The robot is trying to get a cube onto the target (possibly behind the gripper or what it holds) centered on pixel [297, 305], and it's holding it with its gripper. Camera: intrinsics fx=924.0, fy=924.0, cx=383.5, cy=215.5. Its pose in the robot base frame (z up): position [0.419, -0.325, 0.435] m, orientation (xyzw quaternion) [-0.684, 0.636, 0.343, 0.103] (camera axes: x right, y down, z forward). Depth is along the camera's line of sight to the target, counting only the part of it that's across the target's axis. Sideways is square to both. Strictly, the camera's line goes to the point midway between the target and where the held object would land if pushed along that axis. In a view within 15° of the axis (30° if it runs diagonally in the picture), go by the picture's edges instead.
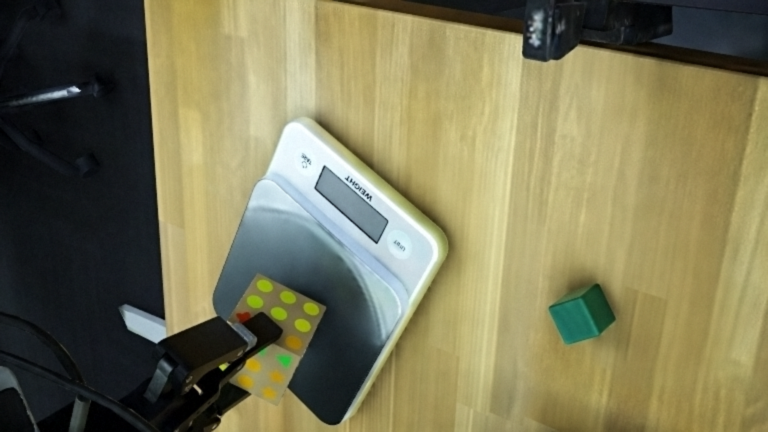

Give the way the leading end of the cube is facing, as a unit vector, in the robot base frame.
[0.22, 0.35, -0.91]

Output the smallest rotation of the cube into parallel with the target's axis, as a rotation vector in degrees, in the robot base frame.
[-20, 13, 0]

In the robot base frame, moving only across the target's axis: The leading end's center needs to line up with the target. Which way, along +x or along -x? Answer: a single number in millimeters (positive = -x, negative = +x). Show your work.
Move toward the bottom of the picture ≈ 0.0 mm, along [-0.83, -0.56, 0.00]
Move to the far side ≈ -1.4 mm, along [-0.56, 0.83, 0.00]
x: 0.0 × -0.83 + -1.4 × -0.56 = 0.8 mm
Answer: -0.8

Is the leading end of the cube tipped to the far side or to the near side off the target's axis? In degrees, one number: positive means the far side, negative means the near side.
10

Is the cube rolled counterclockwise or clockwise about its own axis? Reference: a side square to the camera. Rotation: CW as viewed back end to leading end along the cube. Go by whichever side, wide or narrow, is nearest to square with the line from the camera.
counterclockwise

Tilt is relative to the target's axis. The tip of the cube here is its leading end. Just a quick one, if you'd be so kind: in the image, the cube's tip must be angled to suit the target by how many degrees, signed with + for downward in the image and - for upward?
+22°

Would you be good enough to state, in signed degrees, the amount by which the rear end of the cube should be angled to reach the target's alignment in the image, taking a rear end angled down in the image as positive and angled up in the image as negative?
-22°

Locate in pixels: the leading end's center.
[281, 314]

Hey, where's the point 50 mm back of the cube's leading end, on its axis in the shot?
[255, 359]

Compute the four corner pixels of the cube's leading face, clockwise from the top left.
[257, 272], [327, 306], [303, 355], [237, 322]

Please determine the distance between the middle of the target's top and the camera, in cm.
69.8 cm

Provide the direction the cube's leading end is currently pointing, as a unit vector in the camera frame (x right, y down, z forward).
[0.26, -0.54, 0.80]

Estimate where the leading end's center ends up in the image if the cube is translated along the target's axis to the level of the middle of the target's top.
[296, 306]

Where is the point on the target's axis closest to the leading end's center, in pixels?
[282, 314]
